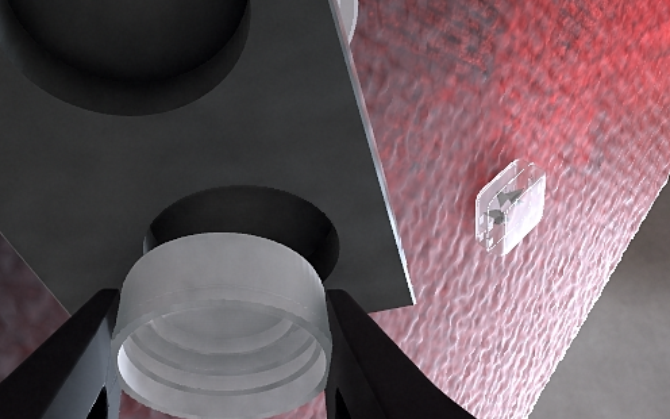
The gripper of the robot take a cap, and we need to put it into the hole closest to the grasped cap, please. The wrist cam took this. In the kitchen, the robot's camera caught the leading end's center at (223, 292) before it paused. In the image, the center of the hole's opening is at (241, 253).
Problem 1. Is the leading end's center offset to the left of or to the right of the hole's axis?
Left
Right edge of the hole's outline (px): (339, 253)
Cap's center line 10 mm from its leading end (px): (222, 345)
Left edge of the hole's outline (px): (143, 253)
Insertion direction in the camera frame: [0.00, -0.64, 0.77]
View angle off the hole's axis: 52°
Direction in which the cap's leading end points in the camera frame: [0.01, -0.64, 0.77]
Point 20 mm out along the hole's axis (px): (243, 357)
